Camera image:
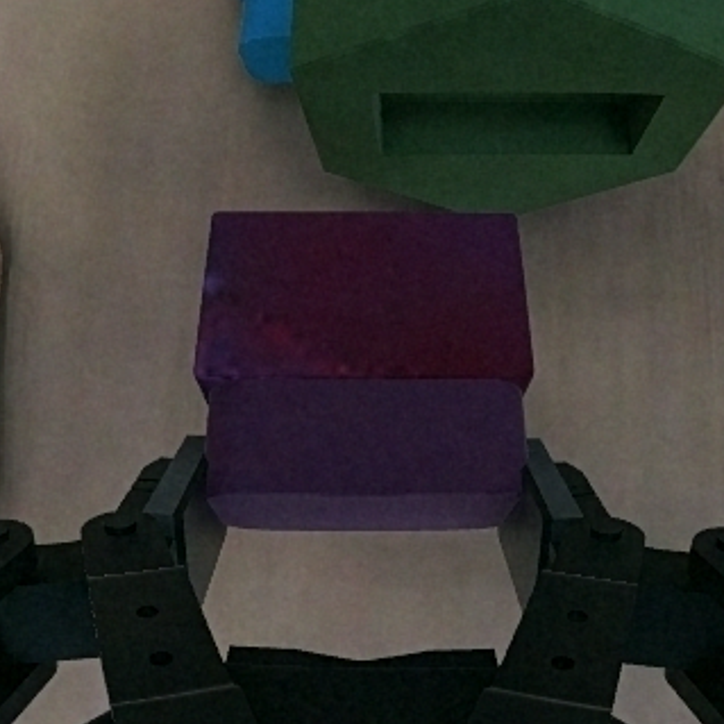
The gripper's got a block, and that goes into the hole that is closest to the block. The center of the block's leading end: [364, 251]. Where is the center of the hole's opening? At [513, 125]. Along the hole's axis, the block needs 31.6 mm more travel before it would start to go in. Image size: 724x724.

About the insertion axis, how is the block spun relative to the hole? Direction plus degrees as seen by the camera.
CW 5°

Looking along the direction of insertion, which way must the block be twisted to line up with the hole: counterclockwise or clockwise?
counterclockwise

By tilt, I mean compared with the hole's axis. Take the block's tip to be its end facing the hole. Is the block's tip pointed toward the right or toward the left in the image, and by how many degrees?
Toward the left, 3°

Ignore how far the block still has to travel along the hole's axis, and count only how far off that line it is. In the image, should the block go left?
No

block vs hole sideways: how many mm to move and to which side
34.3 mm, right

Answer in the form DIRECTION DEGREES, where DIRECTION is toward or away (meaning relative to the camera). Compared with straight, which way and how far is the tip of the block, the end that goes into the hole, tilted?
away 16

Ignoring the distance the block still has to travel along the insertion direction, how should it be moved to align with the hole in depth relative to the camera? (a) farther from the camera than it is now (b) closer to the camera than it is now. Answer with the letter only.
a

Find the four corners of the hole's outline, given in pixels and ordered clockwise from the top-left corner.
[370, 93], [665, 94], [631, 155], [380, 155]

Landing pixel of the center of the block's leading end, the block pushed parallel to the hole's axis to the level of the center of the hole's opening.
[365, 119]

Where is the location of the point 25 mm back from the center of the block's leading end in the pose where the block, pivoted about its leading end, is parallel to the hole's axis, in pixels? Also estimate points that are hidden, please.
[362, 365]
